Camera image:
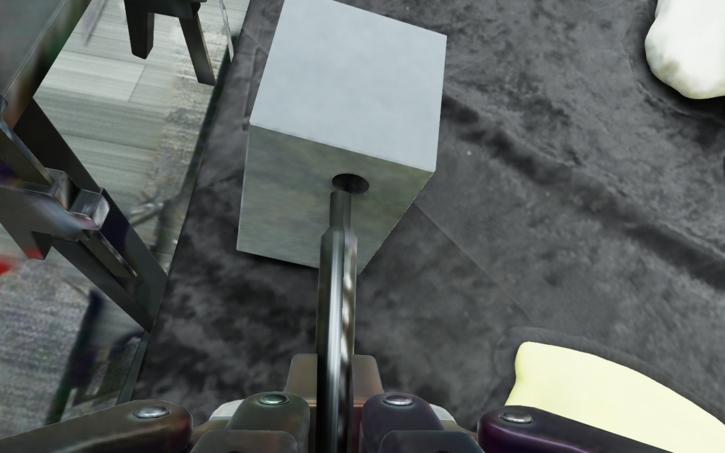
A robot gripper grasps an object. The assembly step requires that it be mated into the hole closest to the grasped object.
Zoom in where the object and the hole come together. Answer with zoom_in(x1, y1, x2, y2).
zoom_in(270, 150, 430, 310)
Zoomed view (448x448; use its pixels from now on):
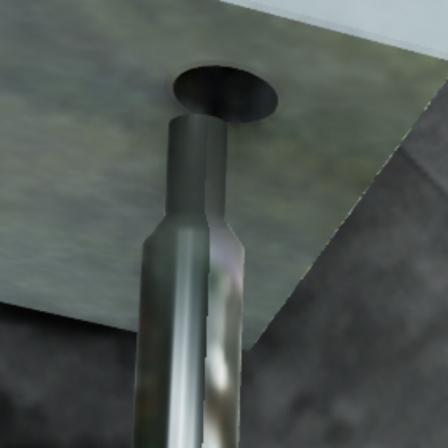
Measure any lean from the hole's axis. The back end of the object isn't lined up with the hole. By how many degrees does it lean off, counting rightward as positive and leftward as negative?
+7°
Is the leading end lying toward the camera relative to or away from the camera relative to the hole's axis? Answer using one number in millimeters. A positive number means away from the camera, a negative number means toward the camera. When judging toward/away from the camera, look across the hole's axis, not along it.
3.1
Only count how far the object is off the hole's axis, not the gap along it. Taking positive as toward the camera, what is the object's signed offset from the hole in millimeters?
-3.1 mm
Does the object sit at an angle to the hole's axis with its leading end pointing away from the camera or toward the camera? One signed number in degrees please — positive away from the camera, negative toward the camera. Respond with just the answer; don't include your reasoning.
-7
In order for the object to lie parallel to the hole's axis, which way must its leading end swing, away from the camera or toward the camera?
Away
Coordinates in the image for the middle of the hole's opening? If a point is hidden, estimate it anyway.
(225, 95)
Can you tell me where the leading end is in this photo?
(198, 125)
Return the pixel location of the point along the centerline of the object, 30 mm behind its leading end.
(186, 419)
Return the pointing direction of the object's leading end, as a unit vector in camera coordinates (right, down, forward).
[0.02, -0.94, 0.33]
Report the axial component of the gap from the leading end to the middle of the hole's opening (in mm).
2.2 mm
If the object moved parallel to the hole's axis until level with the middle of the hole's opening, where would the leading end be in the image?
(201, 107)
